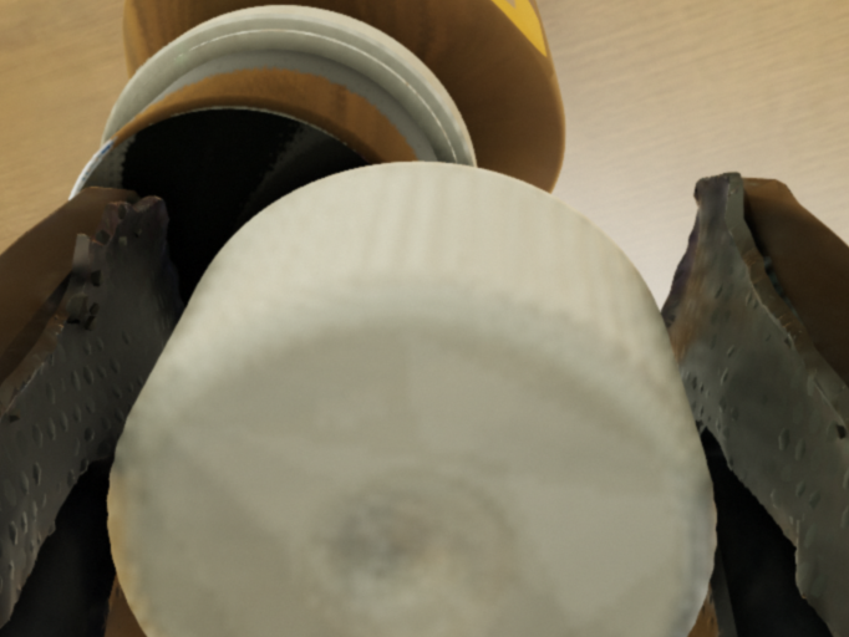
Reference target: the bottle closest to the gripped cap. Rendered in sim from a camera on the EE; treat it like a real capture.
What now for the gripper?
Shift the gripped cap 13 mm to the left and 1 mm toward the viewer. Then push it straight on.
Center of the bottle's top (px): (244, 286)
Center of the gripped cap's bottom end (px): (423, 394)
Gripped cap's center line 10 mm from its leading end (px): (413, 494)
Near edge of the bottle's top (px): (291, 106)
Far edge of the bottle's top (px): (204, 442)
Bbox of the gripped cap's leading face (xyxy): [179, 159, 671, 588]
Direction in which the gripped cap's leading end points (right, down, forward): [0.04, -0.39, 0.92]
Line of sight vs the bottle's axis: 29°
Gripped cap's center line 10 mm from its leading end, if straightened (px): (411, 494)
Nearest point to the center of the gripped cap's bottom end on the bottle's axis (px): (226, 322)
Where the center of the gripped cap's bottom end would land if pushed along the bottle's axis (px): (428, 354)
